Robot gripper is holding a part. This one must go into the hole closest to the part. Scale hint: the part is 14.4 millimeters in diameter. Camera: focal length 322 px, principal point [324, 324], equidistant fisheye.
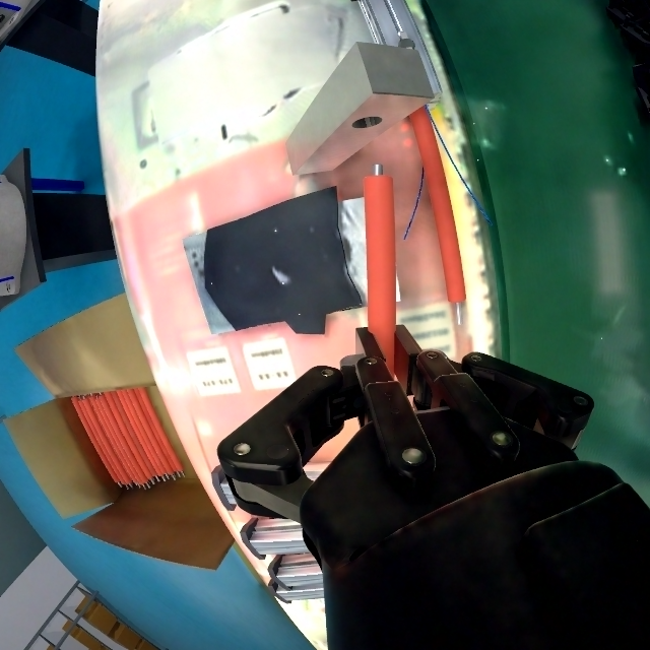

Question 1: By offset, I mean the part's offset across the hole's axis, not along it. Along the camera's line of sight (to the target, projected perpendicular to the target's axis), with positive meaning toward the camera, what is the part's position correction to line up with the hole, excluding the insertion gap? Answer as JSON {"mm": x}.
{"mm": 3.7}

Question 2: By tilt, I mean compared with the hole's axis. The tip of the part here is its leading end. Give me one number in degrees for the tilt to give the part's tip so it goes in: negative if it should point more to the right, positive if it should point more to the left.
+10°

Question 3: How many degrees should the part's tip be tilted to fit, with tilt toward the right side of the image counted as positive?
-10°

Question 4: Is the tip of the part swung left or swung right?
It's swung right.
